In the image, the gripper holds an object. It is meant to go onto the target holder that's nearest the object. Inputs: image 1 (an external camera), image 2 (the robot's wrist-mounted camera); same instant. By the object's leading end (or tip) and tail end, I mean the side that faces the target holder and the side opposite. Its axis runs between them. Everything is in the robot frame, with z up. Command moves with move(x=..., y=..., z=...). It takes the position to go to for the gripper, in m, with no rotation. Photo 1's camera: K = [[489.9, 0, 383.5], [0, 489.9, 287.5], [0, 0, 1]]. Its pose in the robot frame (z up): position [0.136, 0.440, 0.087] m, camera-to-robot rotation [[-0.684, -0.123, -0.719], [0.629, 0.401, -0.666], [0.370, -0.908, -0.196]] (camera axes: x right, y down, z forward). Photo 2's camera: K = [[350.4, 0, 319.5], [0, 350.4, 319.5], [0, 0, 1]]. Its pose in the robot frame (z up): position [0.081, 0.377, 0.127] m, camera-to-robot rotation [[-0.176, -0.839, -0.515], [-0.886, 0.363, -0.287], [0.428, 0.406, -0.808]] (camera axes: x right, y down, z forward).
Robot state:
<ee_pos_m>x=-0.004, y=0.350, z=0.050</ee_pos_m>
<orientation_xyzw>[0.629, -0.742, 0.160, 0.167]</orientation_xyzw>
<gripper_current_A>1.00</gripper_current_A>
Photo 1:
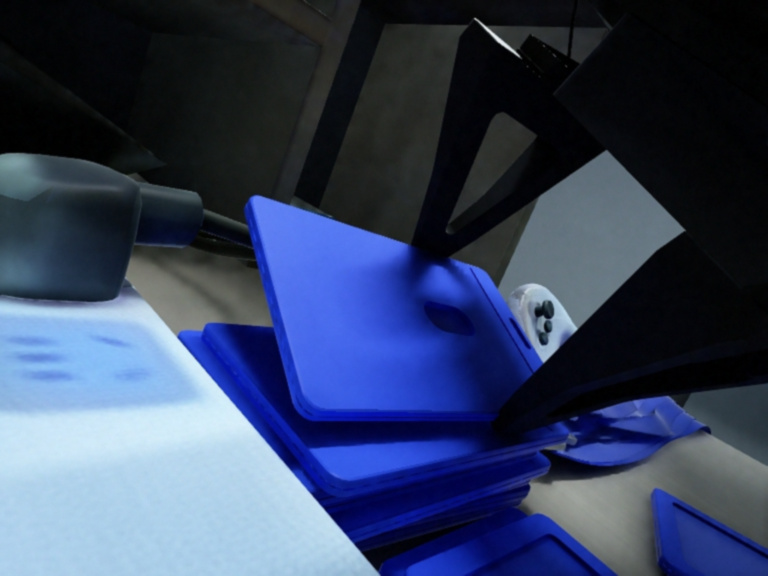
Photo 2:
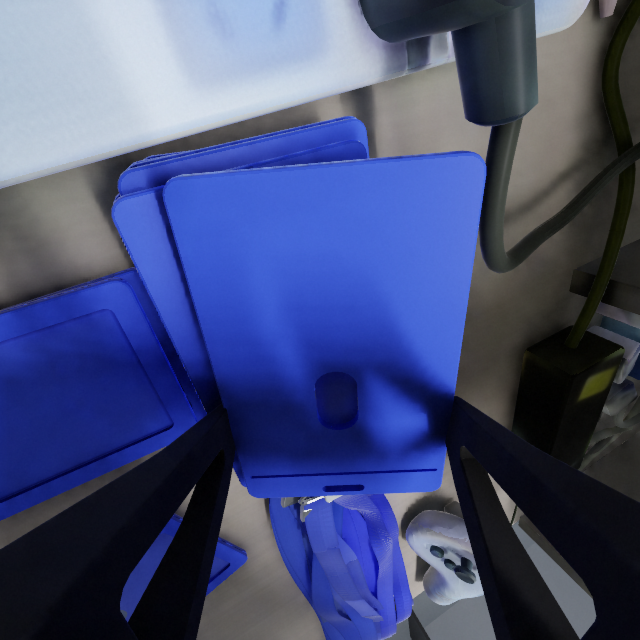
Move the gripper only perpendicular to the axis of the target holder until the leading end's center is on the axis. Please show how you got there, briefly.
Now at x=-0.004, y=0.350, z=0.050
Move by x=0.000, y=0.005, z=0.000
x: -0.004 + 0.000 = -0.004
y: 0.350 + 0.005 = 0.355
z: 0.050 + 0.000 = 0.050
=> move(x=-0.004, y=0.355, z=0.050)
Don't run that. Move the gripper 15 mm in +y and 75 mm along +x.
move(x=0.071, y=0.365, z=0.050)
